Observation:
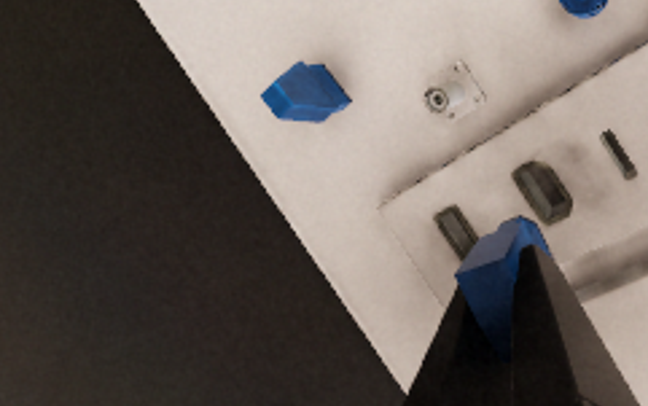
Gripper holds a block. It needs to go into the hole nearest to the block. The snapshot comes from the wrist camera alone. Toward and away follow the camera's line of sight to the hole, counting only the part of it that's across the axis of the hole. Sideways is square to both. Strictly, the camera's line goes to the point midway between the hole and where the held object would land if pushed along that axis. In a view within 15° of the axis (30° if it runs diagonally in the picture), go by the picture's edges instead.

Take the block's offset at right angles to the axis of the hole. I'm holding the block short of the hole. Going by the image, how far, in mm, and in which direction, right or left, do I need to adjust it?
2.7 mm, left
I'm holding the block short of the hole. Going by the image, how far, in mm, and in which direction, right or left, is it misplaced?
2.7 mm, right
